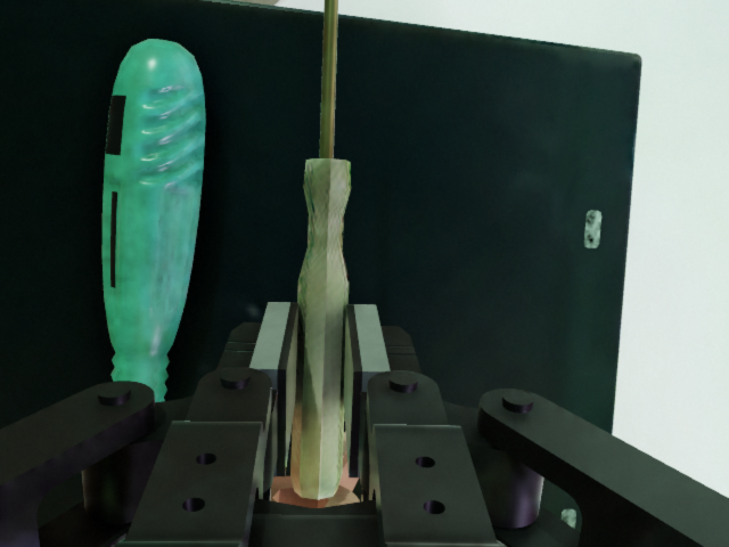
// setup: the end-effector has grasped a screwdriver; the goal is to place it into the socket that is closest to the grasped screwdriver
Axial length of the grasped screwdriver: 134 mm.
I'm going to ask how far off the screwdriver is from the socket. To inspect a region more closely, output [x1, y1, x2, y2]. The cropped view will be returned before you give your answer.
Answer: [190, 300, 430, 540]
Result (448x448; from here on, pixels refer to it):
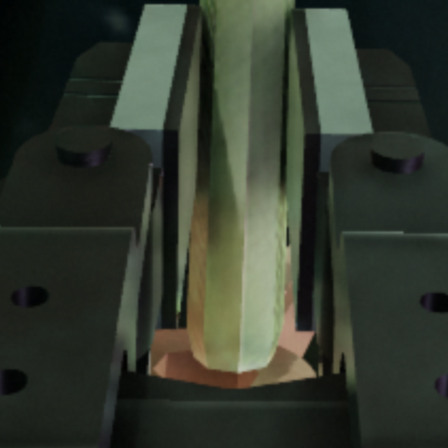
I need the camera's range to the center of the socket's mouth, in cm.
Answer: 17.1 cm
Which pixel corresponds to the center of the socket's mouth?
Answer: [206, 371]
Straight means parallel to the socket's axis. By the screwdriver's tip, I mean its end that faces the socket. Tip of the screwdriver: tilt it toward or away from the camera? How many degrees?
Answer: Away, 2°
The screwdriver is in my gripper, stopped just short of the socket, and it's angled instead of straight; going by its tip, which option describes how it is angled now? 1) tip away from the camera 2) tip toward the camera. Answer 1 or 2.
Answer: 2
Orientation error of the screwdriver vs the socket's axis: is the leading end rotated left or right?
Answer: Right
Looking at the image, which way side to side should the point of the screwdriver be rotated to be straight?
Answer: Left
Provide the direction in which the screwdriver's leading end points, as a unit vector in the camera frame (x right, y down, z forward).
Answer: [-0.03, 1.00, 0.06]
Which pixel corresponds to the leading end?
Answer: [234, 356]
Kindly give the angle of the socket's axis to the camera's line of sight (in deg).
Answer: 67°
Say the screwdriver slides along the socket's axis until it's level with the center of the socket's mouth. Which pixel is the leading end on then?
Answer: [232, 372]
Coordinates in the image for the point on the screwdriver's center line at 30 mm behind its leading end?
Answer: [241, 116]
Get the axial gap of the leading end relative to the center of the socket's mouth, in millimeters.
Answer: 2.1 mm
